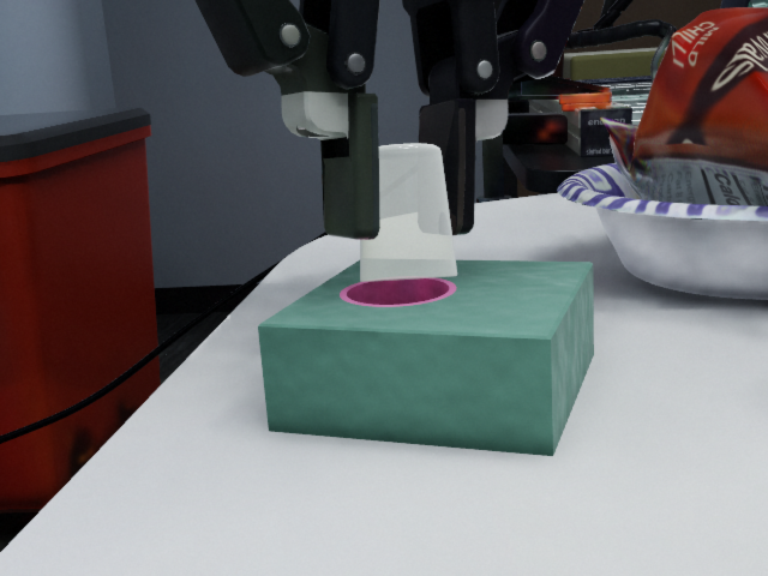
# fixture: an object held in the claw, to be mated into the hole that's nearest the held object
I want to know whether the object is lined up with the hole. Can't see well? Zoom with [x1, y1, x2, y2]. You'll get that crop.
[300, 110, 560, 370]
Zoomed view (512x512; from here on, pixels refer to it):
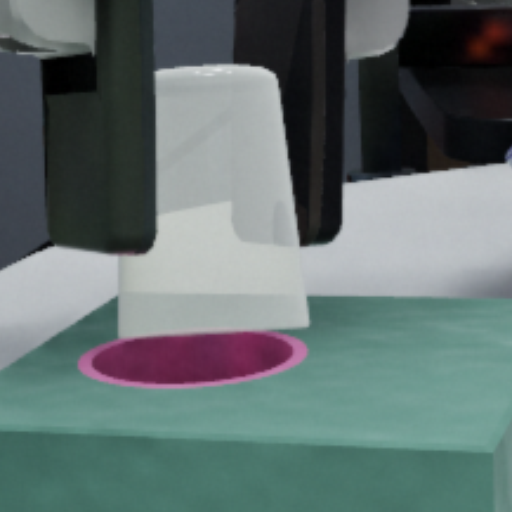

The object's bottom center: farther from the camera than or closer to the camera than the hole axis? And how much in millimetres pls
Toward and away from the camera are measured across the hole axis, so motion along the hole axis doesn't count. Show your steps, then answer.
Bottom at (213, 332), hole at (192, 355)
Gap along the axis ≈ 3.8 mm
Pushed straight in, it lands at (215, 359)
Its miss has a component of 5.2 px closer to the camera
Scale that way ≈ 1.83 px/mm
Offset = 5.2 / 1.83 = 2.8 mm
=> 2.8 mm closer

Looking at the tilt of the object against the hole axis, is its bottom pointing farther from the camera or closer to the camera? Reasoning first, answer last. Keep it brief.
If it were straight, the object would be seen about 76° from end-on
It's seen about 89° from end-on
Its tail end leans 89 - 76 = 13° farther from the camera, so its bottom points closer to the camera
=> closer
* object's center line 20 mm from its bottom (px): (205, 189)
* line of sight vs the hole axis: 75 degrees
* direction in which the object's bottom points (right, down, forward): [0.06, 1.00, 0.02]
